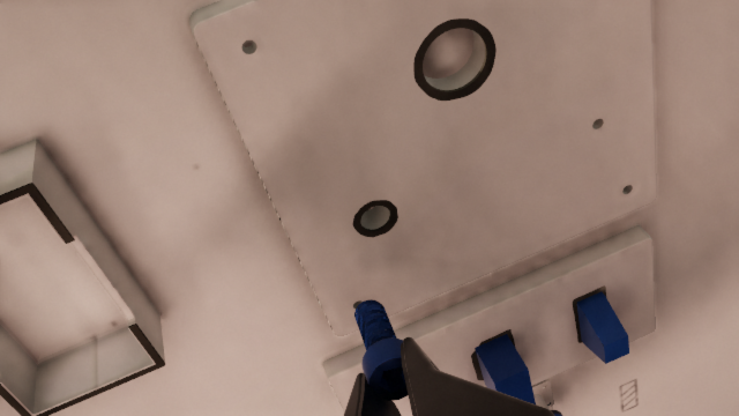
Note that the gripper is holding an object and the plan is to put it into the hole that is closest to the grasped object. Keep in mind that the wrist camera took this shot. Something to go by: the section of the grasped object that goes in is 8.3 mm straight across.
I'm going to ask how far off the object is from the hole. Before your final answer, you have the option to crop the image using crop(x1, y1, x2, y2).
crop(200, 106, 510, 416)
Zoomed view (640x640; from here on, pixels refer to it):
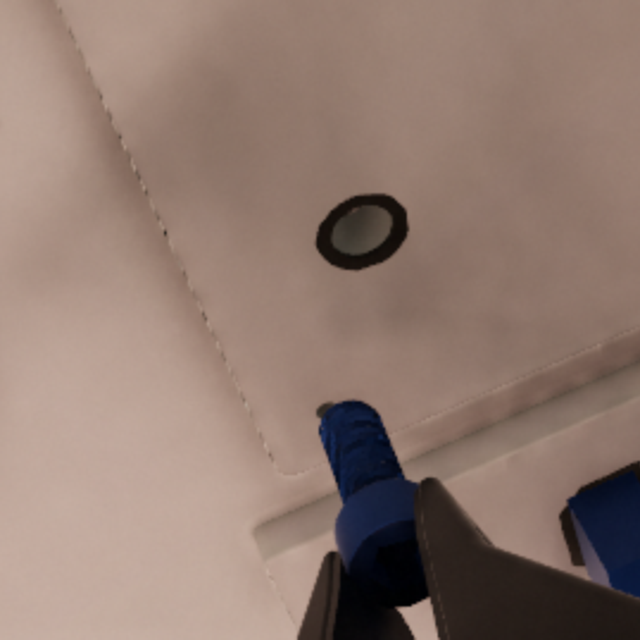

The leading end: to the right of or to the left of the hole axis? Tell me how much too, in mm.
Left, 12.4 mm

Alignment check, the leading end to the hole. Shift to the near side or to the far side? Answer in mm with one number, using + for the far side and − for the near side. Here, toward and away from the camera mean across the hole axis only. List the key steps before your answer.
Leading end at (349, 425), hole at (362, 232)
Gap along the axis ≈ 19.2 mm
Pushed straight in, it lands at (310, 333)
Its miss has a component of 68.9 px to the far side
Scale that way ≈ 5.44 px/mm
Offset = 68.9 / 5.44 = 12.7 mm
Answer: -12.7

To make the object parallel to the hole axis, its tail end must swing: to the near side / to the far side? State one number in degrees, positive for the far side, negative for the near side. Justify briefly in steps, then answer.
If it were straight, the object would be seen about 47° from end-on
It's seen about 37° from end-on
Its tail end leans 47 - 37 = 10° to the near side, so its leading end points to the far side
Answer: 10

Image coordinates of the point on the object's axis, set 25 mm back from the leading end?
(397, 546)

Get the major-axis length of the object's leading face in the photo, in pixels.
63 px

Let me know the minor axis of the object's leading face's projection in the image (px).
51 px

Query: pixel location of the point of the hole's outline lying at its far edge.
(372, 254)

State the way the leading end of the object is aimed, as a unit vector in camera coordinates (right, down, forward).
[-0.22, -0.44, 0.87]
